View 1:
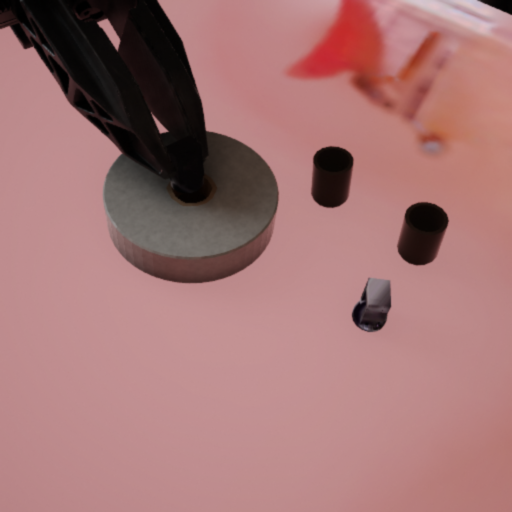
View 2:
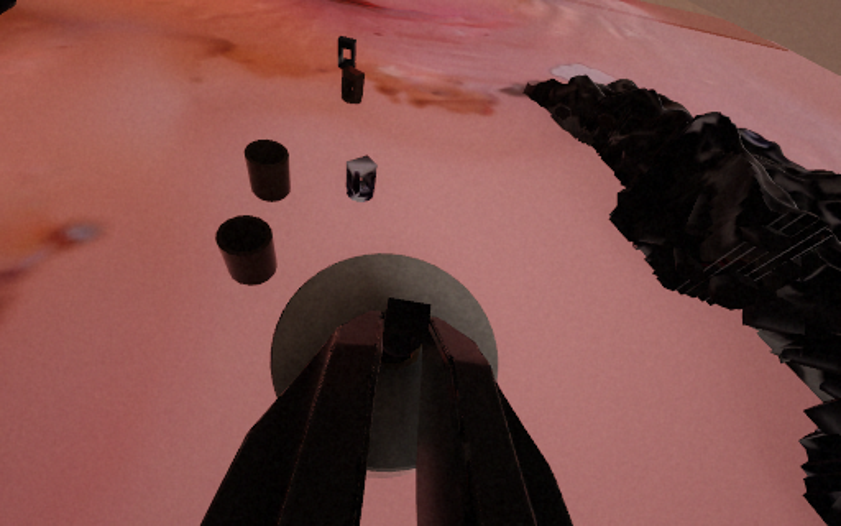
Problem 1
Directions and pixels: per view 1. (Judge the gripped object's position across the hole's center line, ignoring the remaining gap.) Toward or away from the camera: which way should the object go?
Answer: Away from the camera
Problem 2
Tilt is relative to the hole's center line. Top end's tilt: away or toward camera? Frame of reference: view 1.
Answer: away
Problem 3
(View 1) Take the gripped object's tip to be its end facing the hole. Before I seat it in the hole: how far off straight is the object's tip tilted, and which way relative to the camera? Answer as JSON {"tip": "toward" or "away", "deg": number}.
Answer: {"tip": "toward", "deg": 6}
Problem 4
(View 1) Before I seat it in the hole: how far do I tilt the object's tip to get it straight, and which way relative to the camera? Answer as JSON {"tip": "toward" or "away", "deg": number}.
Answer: {"tip": "away", "deg": 6}
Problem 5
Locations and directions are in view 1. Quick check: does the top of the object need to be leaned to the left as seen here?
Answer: No.
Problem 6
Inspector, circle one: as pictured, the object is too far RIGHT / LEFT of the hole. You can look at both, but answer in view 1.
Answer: Left
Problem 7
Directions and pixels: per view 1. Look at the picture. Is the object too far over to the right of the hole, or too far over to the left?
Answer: left
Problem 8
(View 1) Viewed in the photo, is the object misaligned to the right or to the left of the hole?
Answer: Left
